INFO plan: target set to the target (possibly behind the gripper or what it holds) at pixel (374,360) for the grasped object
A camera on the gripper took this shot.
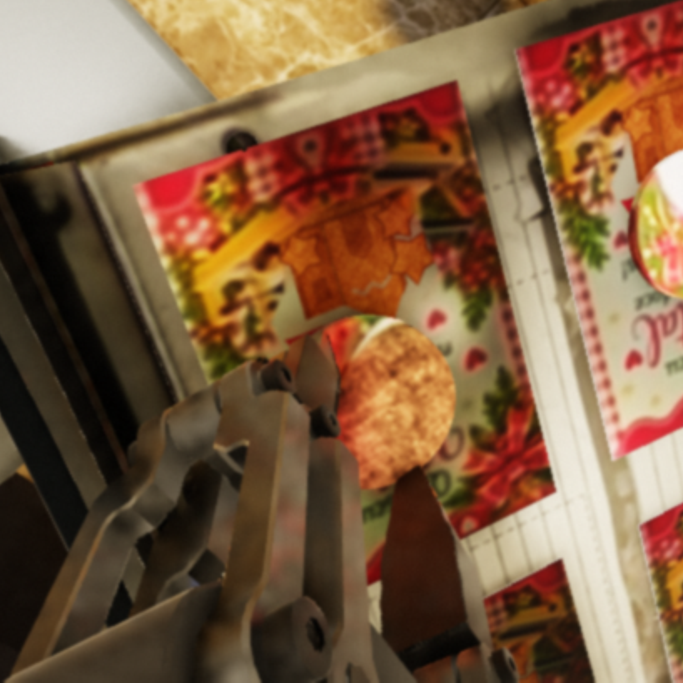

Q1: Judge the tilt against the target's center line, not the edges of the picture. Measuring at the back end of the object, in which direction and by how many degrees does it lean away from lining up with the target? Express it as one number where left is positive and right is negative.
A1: +7°
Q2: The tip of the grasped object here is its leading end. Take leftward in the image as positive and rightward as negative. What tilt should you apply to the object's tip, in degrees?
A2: 7°
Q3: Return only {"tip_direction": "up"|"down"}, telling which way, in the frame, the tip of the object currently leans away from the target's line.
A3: {"tip_direction": "up"}
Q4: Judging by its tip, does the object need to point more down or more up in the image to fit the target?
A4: down
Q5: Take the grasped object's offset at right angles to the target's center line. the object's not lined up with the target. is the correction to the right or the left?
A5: to the right
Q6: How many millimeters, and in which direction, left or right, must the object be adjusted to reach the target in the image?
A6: 7 mm, right
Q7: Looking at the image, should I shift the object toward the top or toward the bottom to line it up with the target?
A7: Shift it toward the top of the image.
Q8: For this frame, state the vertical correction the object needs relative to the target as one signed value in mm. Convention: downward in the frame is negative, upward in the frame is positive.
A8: +9 mm
